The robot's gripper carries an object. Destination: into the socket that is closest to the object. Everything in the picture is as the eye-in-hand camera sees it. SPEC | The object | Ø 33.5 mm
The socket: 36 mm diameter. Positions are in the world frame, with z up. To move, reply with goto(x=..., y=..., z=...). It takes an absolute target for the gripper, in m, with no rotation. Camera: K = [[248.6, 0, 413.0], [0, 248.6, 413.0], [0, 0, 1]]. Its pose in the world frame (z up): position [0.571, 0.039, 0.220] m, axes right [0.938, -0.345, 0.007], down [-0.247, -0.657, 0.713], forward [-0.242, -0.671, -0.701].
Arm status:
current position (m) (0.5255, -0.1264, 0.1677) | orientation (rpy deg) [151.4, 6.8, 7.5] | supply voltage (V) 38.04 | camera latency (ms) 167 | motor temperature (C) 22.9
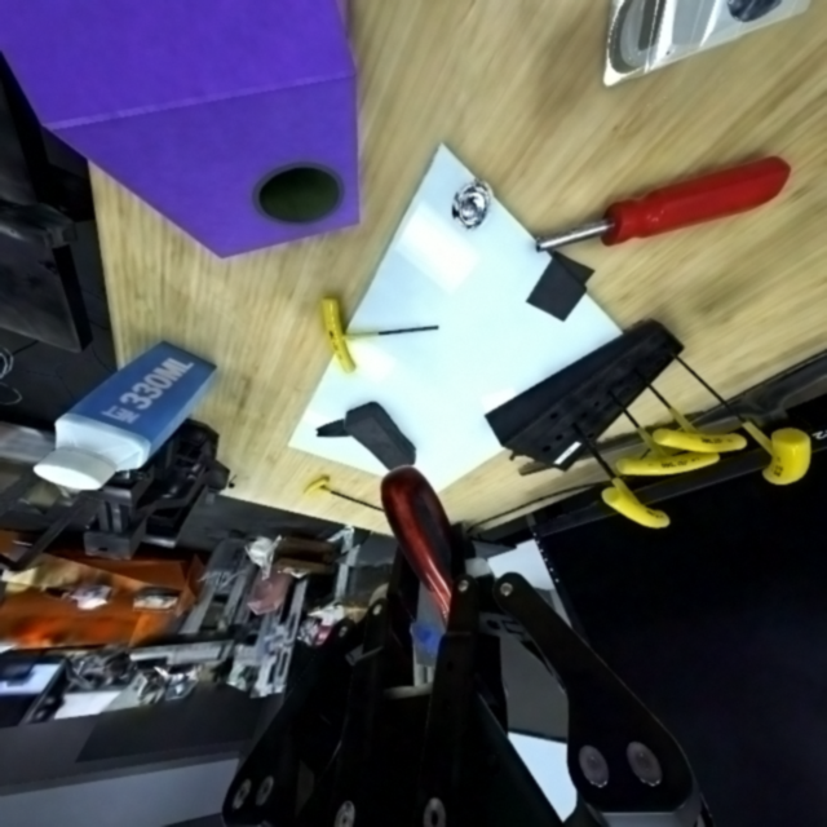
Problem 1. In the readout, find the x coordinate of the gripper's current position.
0.5255 m
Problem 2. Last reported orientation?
[151.4, 6.8, 7.5]
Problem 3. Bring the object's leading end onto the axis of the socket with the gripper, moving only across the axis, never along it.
goto(x=0.5280, y=-0.1270, z=0.1667)
